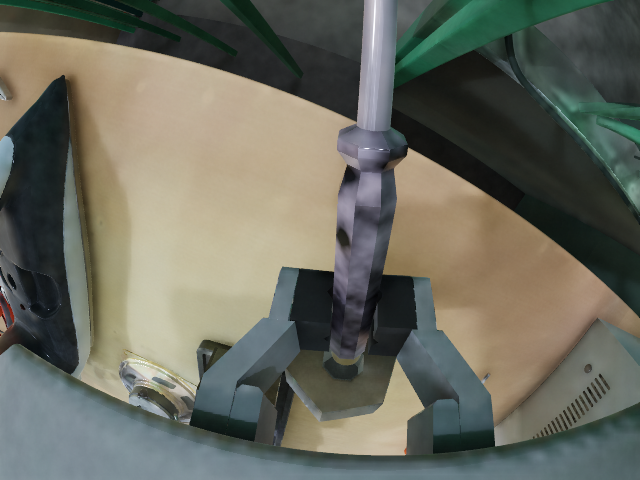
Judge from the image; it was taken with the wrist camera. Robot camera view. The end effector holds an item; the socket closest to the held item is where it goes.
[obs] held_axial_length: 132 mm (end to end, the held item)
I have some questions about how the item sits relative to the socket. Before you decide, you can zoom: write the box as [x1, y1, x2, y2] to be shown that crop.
[280, 270, 420, 410]
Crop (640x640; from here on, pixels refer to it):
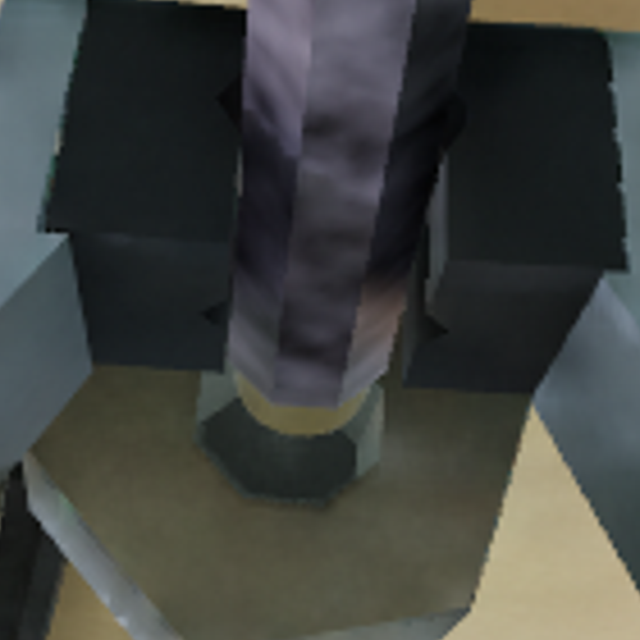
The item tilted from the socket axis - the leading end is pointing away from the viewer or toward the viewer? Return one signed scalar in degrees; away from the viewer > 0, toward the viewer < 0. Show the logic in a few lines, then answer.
If it were straight, the item would be seen about 24° from end-on
It's seen about 29° from end-on
Its tail end leans 29 - 24 = 5° away from the viewer, so its leading end points toward the viewer
Answer: -5
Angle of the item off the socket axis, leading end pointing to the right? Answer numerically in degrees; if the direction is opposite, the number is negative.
+4
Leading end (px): [301, 382]
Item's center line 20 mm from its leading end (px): [325, 230]
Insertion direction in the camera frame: [-0.05, 0.71, 0.70]
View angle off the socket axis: 23°
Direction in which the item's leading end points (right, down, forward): [0.00, 0.78, 0.63]
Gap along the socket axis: 8.7 mm
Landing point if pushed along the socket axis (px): [288, 423]
